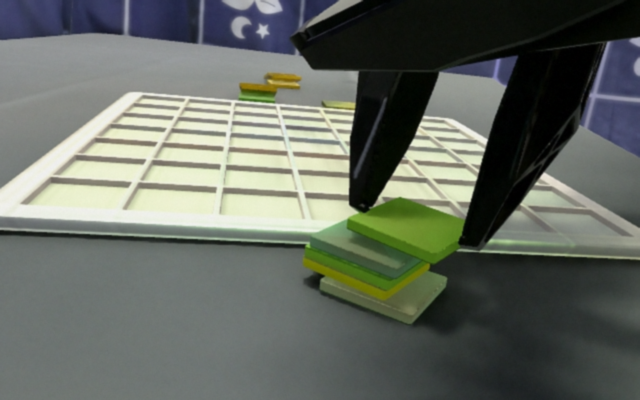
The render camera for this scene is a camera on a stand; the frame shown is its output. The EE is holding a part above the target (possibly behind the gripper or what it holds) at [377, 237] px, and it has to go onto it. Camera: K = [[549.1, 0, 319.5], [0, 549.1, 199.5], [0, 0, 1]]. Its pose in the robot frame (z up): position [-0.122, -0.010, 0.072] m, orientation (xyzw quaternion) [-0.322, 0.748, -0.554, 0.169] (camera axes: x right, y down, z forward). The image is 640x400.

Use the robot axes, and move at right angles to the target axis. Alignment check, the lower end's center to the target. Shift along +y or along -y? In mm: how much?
+y, 5.4 mm

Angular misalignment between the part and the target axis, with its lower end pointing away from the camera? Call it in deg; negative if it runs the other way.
2

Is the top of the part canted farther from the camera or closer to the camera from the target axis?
closer

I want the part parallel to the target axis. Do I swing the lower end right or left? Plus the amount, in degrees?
0°

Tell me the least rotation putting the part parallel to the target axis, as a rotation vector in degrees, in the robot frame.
[1, 1, 0]

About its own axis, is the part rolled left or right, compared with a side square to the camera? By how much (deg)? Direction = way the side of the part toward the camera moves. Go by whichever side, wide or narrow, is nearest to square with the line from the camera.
left, 27°

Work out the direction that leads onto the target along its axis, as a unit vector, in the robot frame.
[0.00, 0.00, -1.00]

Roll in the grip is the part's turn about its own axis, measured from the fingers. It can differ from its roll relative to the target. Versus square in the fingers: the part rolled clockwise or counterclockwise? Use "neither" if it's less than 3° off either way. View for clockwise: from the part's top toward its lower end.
clockwise

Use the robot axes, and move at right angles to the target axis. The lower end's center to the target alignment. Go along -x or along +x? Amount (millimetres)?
+x, 7.9 mm

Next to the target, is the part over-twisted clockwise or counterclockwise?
clockwise

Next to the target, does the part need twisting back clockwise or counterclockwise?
counterclockwise

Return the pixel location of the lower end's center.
(413, 232)

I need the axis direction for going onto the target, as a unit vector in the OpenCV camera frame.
[-0.10, 0.94, 0.33]

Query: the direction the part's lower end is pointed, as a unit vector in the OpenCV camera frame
[-0.10, 0.93, 0.36]

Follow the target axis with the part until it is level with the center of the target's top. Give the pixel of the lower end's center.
(411, 242)

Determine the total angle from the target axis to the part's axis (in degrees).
2°
